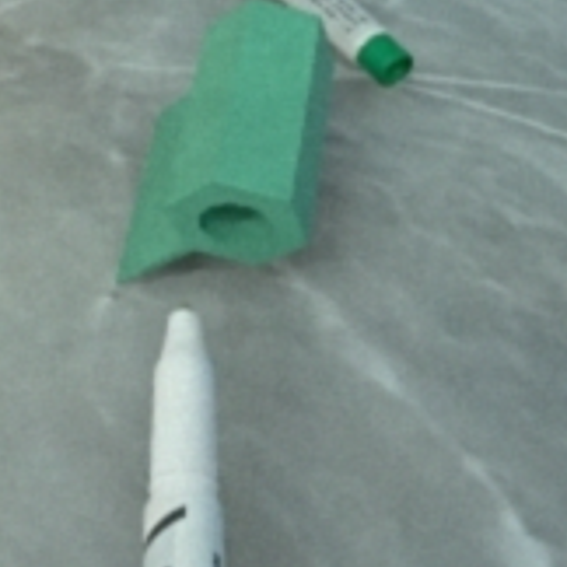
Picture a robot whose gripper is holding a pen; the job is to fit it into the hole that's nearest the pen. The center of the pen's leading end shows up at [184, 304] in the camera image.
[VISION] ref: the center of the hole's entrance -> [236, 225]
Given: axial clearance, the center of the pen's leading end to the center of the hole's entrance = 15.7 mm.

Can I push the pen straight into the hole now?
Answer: No. Tilt the pen's back end 9° to the left and 8° away from the viewer, pivoting on its leading end. Shift the pen 5.1 mm to the right. Then push it straight in.
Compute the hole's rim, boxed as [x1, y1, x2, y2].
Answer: [199, 204, 273, 246]
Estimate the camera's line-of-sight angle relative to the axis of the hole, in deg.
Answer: 55°
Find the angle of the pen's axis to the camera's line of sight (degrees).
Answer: 53°
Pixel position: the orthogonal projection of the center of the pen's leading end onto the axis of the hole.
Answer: [219, 312]
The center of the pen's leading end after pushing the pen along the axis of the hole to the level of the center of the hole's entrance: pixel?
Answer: [202, 218]
